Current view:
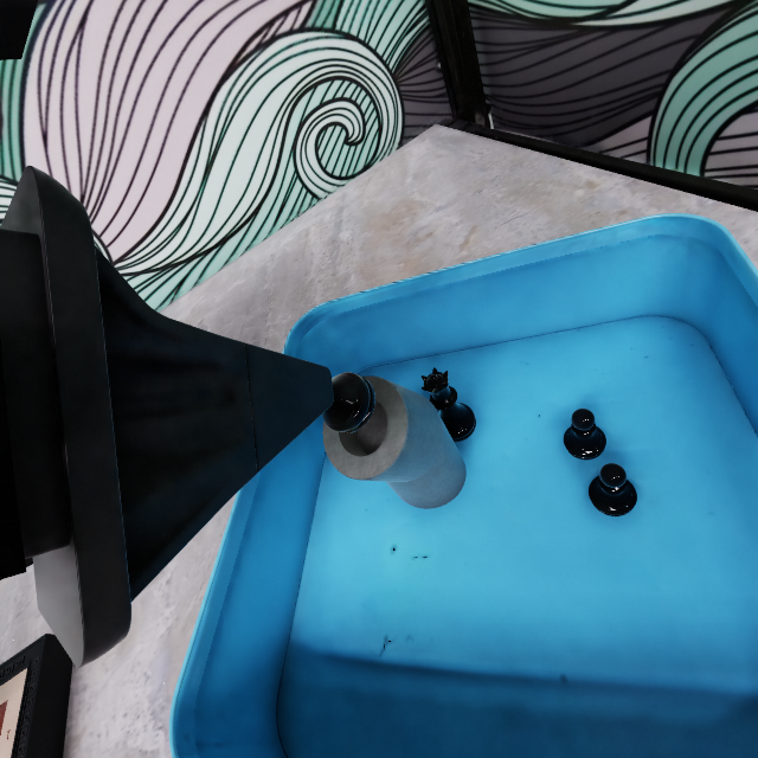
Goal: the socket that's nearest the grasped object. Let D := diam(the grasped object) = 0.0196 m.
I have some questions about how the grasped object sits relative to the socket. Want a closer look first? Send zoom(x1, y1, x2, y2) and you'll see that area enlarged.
zoom(300, 350, 440, 490)
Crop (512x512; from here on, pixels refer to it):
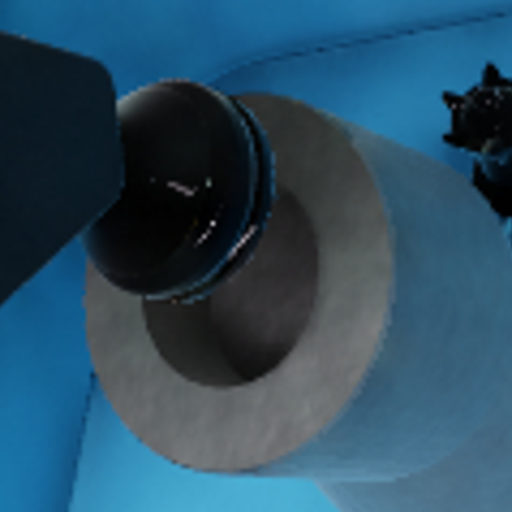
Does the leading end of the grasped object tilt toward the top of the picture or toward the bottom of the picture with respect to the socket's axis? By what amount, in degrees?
0°
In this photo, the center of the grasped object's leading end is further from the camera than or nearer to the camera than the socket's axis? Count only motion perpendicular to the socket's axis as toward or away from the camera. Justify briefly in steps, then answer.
Leading end at (197, 198), socket at (226, 277)
Gap along the axis ≈ 10.6 mm
Pushed straight in, it lands at (262, 217)
Its miss has a component of 18.8 px nearer to the camera
Scale that way ≈ 8.29 px/mm
Offset = 18.8 / 8.29 = 2.3 mm
So: Nearer
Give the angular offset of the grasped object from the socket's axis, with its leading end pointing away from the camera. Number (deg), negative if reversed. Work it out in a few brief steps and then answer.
If it were straight, the grasped object would be seen about 38° from end-on
It's seen about 46° from end-on
Its tail end leans 46 - 38 = 8° further from the camera, so its leading end points nearer to the camera
So: -8
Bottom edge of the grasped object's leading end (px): (168, 302)
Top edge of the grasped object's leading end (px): (225, 95)
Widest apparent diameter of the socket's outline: 221 px
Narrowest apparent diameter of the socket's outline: 175 px
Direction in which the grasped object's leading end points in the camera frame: [0.65, 0.25, 0.72]
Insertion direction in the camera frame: [0.54, 0.23, 0.81]
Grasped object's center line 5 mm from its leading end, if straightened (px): (164, 187)
